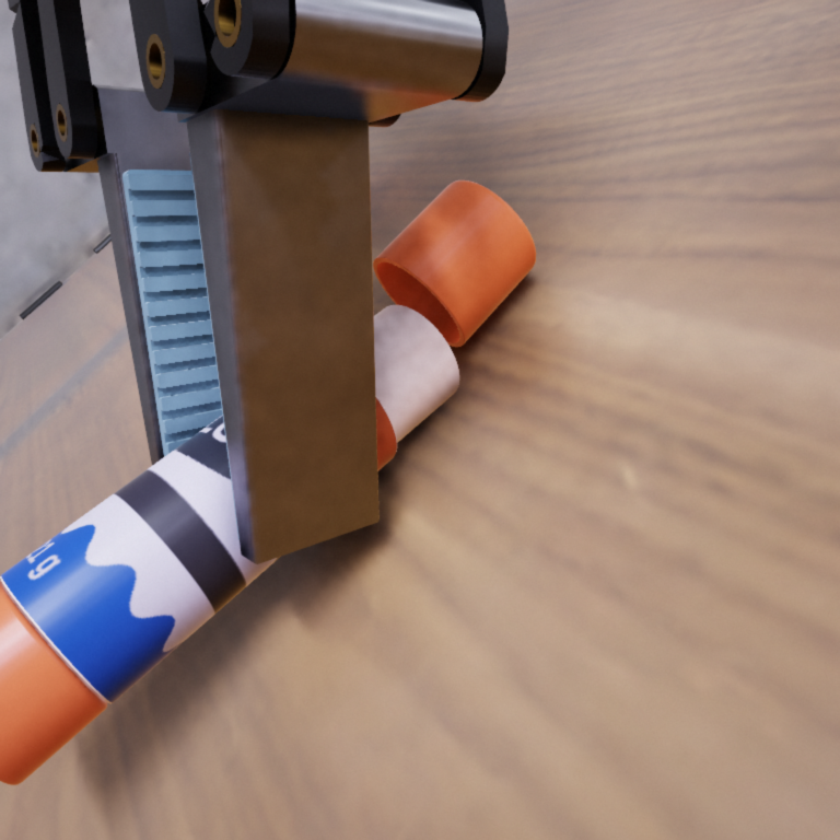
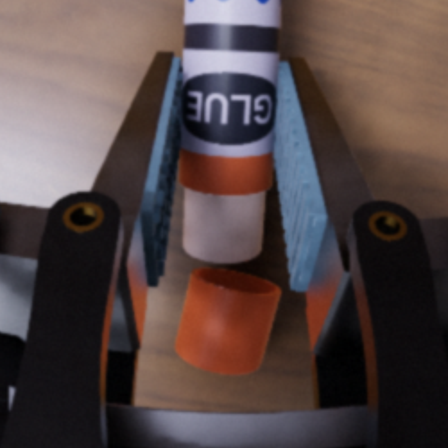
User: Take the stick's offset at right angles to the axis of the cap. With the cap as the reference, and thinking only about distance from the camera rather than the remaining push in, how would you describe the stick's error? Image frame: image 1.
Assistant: Closer to the camera than the target

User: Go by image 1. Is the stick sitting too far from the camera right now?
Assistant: No

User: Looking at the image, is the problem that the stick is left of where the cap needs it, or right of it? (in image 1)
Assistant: It's right of it.

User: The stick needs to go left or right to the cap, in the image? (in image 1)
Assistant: Left

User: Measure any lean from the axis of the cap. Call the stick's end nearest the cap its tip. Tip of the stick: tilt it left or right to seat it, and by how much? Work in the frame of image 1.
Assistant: Left by 8°

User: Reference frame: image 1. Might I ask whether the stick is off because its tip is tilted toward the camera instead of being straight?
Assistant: No

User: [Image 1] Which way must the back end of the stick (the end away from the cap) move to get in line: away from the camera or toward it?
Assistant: Away from the camera

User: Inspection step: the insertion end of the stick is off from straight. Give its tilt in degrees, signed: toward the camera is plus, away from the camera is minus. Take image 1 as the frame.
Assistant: -16°
